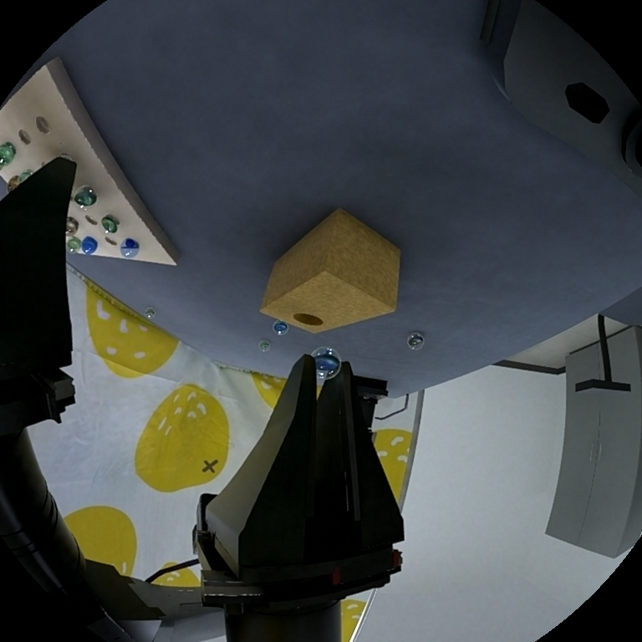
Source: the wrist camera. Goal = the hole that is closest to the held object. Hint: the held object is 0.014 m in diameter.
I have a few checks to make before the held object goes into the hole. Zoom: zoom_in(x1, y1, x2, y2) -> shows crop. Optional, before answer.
zoom_in(240, 270, 390, 420)
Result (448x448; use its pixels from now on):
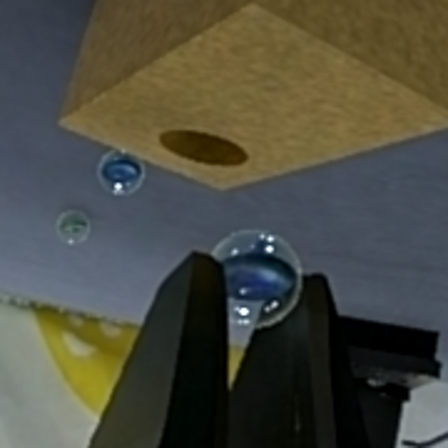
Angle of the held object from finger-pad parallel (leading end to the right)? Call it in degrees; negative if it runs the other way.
4
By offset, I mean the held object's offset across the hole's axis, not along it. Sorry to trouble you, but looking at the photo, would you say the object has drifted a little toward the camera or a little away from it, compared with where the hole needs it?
toward
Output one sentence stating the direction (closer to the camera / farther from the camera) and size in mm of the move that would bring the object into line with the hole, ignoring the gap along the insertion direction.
Move it 10 mm farther from the camera.
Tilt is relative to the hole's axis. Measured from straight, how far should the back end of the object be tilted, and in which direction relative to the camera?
24°, away from the camera
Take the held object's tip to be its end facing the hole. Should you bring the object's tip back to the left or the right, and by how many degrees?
The right, 8°
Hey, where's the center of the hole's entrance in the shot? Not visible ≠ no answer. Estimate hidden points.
[203, 149]
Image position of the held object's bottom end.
[252, 239]
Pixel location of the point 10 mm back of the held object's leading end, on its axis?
[253, 295]
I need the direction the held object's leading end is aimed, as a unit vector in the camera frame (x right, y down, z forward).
[0.00, -0.73, 0.68]
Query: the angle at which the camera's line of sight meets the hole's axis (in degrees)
71°
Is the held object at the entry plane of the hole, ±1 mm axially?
No
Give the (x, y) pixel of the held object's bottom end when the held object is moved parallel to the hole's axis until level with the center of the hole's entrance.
[272, 142]
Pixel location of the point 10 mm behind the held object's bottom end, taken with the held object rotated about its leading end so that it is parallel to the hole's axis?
[239, 304]
